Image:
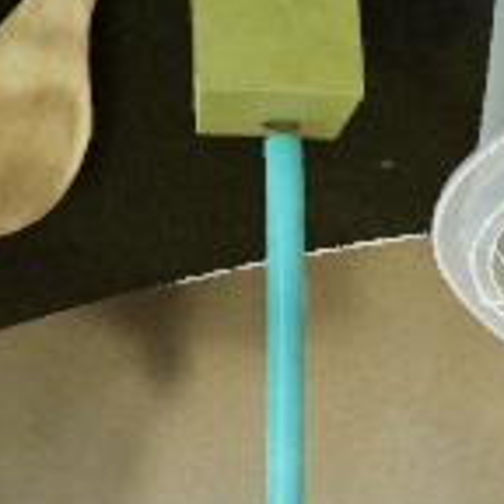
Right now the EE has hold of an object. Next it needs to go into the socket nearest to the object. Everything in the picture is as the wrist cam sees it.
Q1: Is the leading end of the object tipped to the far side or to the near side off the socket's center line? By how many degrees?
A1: 9° to the far side

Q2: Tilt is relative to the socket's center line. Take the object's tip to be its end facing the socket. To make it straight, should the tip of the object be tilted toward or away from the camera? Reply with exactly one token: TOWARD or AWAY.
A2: TOWARD

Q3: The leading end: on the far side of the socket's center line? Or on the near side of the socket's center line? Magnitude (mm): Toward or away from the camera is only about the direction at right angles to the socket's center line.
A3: Unclear from this view: somewhere between 5 mm to the near side and 7 mm to the far side. I'd look again from closer, or from another side.

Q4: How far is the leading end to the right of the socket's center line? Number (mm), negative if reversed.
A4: 0
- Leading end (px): (283,138)
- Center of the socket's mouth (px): (281,125)
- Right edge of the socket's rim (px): (301,125)
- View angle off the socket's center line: 73°
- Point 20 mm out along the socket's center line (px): (284,215)
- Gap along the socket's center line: 4 mm
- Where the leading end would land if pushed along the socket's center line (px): (282,121)
